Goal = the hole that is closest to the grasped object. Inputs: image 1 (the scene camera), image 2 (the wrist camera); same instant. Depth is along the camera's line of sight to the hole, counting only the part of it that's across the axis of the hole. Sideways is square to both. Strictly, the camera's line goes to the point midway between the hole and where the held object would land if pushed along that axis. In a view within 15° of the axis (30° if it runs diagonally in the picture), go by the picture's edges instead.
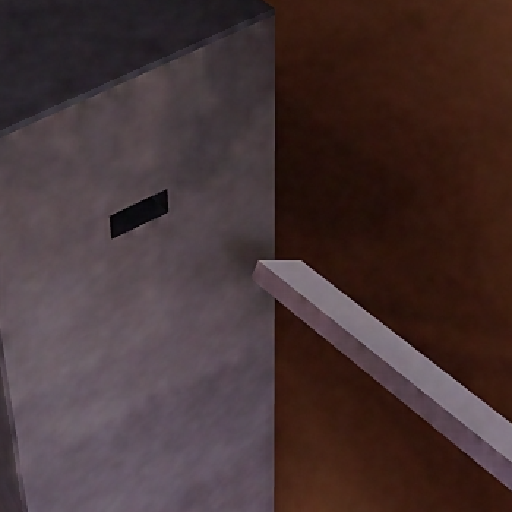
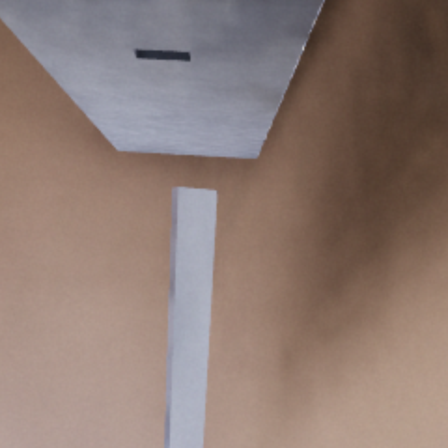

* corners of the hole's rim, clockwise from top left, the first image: (109, 215), (167, 188), (168, 212), (111, 239)
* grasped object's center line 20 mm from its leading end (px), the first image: (422, 385)
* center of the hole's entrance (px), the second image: (162, 55)
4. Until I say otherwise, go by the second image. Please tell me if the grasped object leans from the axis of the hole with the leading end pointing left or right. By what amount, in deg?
2 deg left
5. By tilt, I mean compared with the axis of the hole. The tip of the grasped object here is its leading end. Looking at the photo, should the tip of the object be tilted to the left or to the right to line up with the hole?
To the right.
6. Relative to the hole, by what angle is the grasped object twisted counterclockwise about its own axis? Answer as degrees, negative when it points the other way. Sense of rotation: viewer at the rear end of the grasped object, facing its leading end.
-29
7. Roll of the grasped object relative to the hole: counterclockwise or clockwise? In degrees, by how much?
29 deg clockwise
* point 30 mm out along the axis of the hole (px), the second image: (151, 294)
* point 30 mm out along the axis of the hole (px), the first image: (328, 377)
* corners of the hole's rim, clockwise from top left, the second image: (132, 49), (189, 51), (190, 61), (136, 58)
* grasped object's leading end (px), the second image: (194, 189)
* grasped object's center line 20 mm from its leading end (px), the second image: (188, 335)
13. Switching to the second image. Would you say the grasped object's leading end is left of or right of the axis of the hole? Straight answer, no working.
right
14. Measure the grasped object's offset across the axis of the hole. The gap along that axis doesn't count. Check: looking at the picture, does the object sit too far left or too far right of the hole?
Too far right
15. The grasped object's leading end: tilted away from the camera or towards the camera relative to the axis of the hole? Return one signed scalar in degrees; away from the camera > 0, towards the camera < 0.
-1
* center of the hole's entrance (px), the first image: (139, 214)
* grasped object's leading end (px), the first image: (275, 269)
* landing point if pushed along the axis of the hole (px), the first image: (182, 192)
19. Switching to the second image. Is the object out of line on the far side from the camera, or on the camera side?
On the camera side, 0.6 mm.
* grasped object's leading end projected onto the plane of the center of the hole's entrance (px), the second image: (203, 56)
